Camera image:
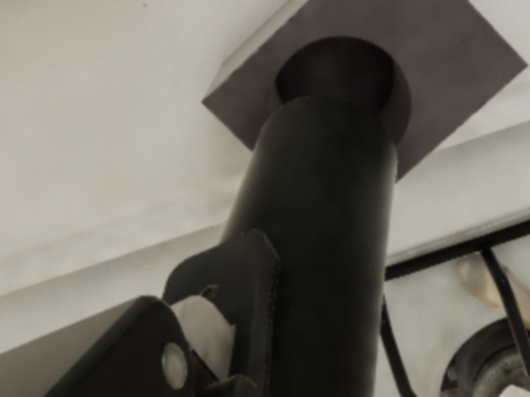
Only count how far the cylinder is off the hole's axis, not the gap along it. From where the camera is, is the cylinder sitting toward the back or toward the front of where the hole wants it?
back

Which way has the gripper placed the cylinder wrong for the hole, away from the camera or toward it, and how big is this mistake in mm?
Away from the camera, 10 mm.

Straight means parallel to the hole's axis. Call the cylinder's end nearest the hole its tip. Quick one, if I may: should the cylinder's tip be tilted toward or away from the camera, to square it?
Away

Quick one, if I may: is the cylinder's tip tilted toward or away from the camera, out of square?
Toward

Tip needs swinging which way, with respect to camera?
Away from the camera.

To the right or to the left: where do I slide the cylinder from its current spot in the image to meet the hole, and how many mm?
To the right, 6 mm

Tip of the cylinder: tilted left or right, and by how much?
Right by 12°

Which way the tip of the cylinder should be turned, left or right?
It should be turned to the left.
